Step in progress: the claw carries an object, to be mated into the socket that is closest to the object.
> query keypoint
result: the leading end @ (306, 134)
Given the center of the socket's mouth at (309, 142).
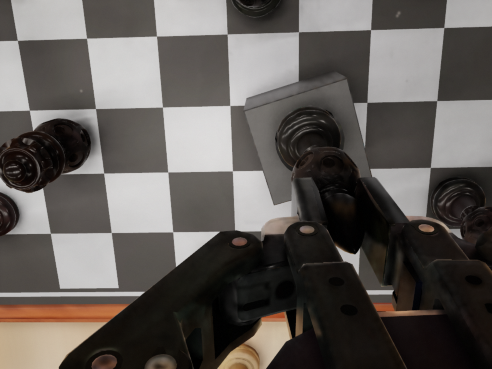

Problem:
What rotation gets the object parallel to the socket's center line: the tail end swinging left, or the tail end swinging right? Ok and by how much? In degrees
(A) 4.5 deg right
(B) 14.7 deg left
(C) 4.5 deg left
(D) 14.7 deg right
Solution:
C
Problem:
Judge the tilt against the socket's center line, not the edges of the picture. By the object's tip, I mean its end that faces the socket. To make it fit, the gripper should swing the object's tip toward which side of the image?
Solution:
Right
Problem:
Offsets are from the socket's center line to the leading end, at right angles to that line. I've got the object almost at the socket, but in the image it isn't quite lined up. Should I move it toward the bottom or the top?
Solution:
bottom
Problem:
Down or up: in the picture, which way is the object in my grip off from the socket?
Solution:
up
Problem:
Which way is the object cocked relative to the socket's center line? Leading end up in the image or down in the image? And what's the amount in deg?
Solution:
Up, 11.9 deg
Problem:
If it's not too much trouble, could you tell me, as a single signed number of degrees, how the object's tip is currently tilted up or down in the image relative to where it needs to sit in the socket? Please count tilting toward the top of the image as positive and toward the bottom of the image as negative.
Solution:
+11.9°
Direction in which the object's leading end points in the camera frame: [-0.04, -0.50, 0.87]
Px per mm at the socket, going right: 2.1
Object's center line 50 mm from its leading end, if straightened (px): (317, 161)
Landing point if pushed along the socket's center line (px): (305, 132)
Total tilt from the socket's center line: 12.8 deg
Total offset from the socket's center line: 5.4 mm
